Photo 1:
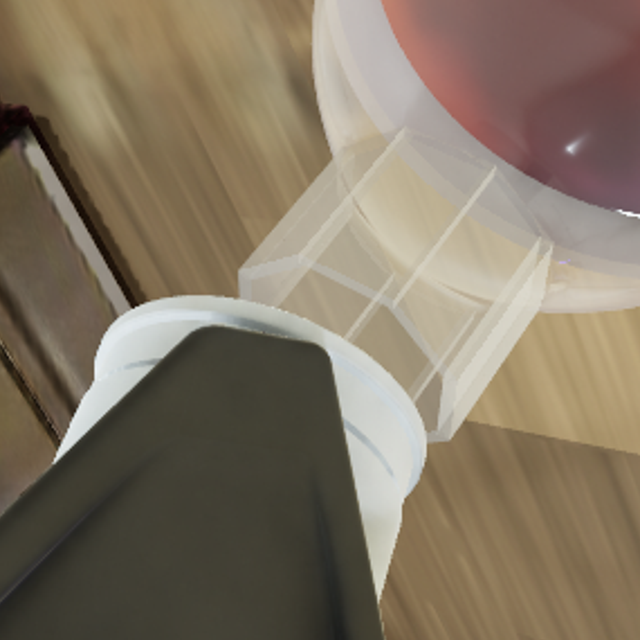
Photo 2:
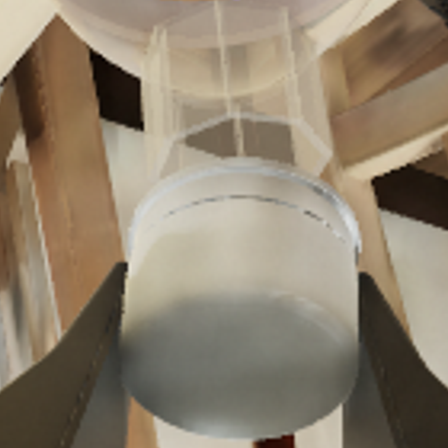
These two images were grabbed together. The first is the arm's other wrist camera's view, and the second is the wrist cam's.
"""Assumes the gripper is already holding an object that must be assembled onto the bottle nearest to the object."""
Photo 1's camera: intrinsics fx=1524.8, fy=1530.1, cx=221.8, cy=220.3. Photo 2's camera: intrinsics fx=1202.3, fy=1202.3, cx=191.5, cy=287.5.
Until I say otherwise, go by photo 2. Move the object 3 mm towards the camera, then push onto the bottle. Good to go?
Not yet. Swing the object's tail end 6 degrees right and 15 degrees away from the camera, pivoting on its leading end. Then make that move, and push it straight on.
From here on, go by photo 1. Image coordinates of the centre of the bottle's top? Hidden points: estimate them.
(341, 355)
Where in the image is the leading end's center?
(260, 405)
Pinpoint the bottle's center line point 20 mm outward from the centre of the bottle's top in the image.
(224, 505)
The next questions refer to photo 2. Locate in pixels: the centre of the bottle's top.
(240, 167)
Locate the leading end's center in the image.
(243, 242)
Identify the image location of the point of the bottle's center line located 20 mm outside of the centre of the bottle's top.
(254, 293)
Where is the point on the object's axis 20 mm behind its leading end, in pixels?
(239, 354)
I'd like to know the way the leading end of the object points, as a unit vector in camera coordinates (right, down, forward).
[0.05, -0.74, 0.67]
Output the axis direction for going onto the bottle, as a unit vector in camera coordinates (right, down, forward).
[-0.07, -0.88, 0.46]
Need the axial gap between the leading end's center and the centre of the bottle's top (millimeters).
10 mm
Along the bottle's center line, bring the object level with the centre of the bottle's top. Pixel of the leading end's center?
(236, 179)
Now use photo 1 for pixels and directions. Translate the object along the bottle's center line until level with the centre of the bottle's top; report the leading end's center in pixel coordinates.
(319, 331)
